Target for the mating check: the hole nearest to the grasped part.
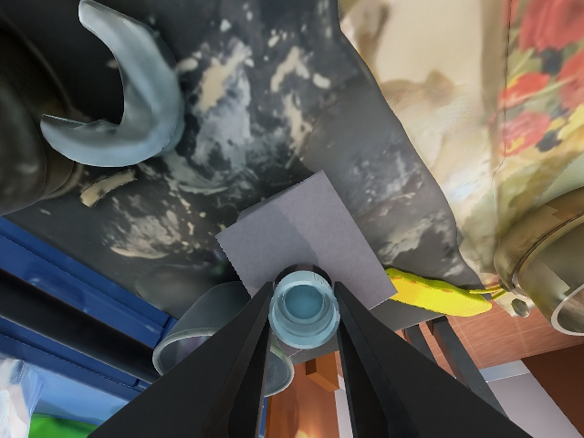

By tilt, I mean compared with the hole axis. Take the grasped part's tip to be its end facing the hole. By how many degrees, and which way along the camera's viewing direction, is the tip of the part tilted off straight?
5.6° toward the camera
